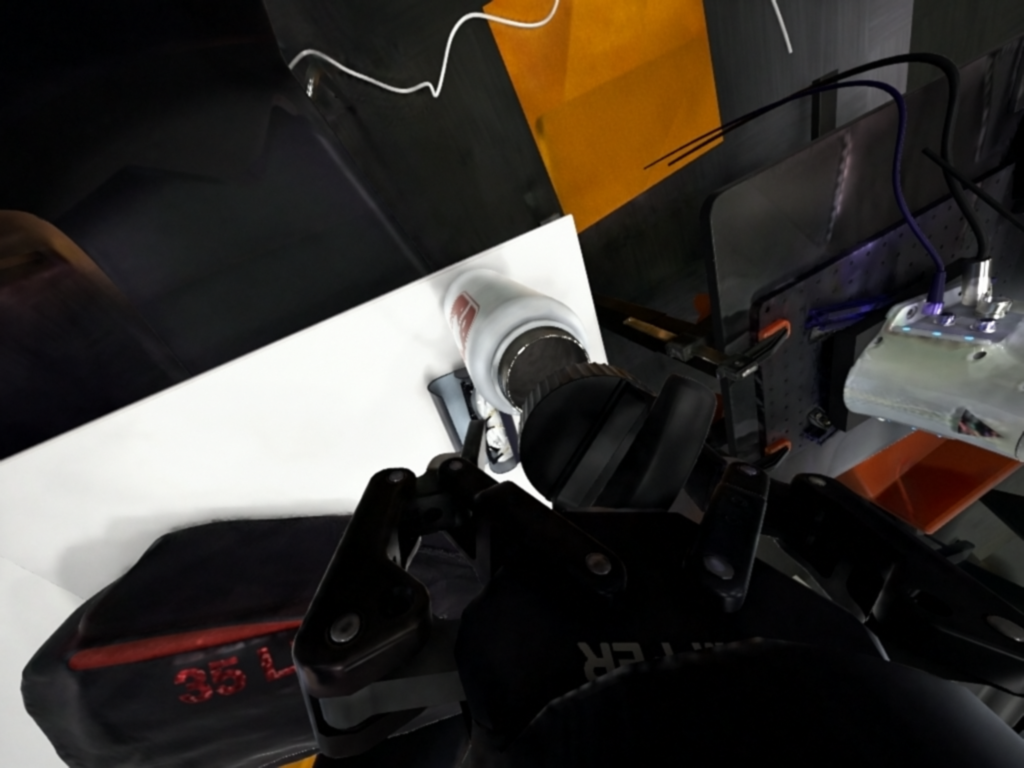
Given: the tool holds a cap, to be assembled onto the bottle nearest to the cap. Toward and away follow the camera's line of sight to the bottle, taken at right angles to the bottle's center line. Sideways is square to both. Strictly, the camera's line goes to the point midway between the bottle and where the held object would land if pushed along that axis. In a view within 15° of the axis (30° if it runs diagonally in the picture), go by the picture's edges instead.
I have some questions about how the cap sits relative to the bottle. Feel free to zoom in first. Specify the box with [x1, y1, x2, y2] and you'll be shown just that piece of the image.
[430, 280, 740, 590]
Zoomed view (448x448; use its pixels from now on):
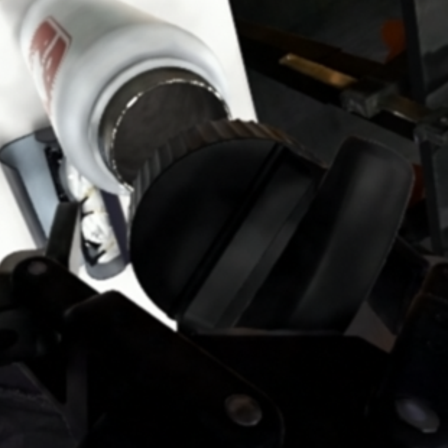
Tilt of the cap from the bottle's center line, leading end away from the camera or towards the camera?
Away
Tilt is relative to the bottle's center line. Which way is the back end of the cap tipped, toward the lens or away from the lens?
Toward the lens
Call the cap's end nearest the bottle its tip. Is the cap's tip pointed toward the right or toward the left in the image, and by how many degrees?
Toward the right, 8°
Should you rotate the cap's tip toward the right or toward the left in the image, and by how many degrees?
Toward the left, 8°
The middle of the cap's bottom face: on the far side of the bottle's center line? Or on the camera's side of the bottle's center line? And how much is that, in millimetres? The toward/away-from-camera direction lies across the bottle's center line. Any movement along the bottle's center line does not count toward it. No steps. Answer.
Far side, 5 mm
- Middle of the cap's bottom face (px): (224, 211)
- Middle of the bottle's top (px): (173, 143)
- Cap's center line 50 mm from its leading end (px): (267, 299)
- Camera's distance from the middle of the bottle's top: 20.8 cm
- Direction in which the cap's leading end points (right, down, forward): [0.00, -0.32, 0.95]
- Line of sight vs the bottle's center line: 32 degrees
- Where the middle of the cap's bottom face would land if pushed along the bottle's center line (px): (174, 155)
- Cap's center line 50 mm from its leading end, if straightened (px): (313, 310)
